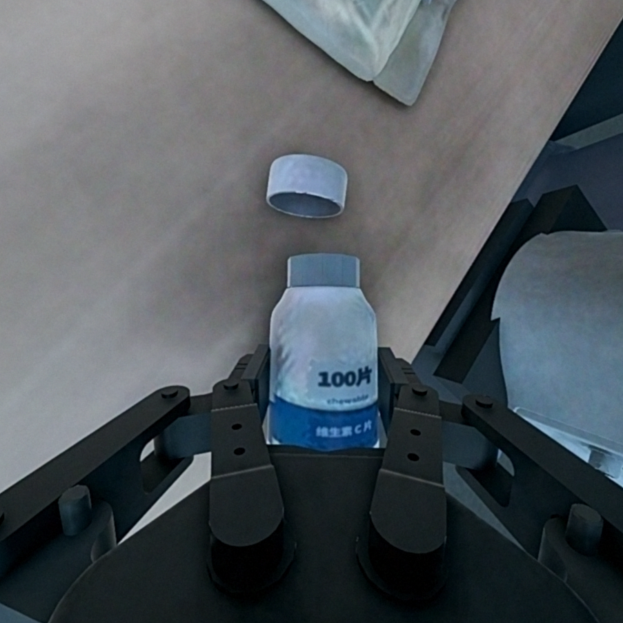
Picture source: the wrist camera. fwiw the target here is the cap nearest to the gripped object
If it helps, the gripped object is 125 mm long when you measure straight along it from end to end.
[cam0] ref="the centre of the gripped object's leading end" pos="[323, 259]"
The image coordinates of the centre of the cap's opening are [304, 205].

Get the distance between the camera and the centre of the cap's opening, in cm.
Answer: 16.3 cm
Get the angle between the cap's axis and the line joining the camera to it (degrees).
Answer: 72.7 deg
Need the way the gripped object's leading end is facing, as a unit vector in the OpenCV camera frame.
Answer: [0.01, -1.00, 0.09]
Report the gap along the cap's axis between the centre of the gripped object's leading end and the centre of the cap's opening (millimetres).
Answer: 25 mm
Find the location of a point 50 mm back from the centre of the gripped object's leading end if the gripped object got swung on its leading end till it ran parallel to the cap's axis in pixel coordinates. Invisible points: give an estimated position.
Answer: [310, 367]
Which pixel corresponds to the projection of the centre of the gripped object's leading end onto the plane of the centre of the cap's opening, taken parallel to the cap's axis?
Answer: [329, 207]
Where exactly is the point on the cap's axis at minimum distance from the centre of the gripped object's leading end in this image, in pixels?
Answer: [298, 257]
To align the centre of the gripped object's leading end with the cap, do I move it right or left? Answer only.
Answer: left
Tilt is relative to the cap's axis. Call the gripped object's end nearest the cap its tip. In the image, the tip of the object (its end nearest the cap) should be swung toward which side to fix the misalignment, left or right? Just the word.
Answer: right
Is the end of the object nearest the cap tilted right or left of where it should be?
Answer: left
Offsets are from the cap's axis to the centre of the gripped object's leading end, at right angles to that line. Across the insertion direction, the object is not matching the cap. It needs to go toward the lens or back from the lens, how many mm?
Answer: Back from the lens, 3 mm.
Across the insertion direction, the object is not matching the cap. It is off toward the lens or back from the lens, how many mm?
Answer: Toward the lens, 3 mm.
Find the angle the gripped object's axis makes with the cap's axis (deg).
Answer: 6.8 deg
